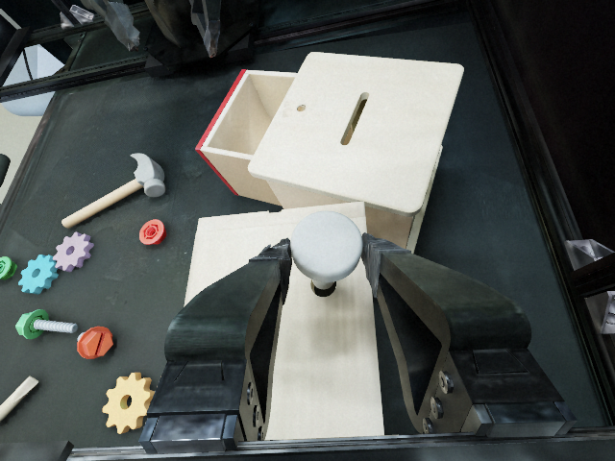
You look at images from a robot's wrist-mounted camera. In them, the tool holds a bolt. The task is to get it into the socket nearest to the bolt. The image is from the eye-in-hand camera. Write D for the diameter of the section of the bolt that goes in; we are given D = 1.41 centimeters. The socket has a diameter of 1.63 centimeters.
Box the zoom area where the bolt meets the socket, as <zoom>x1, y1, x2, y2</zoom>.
<zoom>270, 220, 370, 320</zoom>
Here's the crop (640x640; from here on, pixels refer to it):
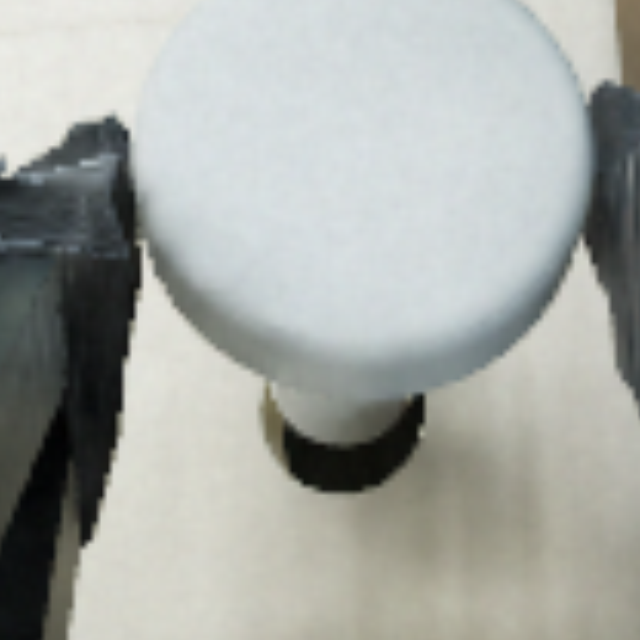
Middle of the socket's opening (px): (342, 410)
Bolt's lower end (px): (340, 378)
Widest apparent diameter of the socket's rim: 166 px
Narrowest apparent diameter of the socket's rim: 160 px
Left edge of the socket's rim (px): (260, 414)
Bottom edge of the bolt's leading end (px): (342, 447)
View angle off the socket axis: 16.4°
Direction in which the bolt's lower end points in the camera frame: [0.02, 0.46, 0.89]
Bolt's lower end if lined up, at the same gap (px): (336, 402)
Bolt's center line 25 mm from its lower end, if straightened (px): (292, 305)
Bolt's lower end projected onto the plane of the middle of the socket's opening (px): (346, 386)

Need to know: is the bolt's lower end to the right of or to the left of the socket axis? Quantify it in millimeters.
0.5 mm right

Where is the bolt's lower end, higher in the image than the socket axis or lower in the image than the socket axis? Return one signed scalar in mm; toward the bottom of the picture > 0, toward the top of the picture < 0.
-2.4

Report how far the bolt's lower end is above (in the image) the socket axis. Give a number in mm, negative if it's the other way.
2.4

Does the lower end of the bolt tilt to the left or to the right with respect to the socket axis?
Left

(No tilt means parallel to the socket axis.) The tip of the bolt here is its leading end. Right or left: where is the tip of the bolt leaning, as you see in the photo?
left

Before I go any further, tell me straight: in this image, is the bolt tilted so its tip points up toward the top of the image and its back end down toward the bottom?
No
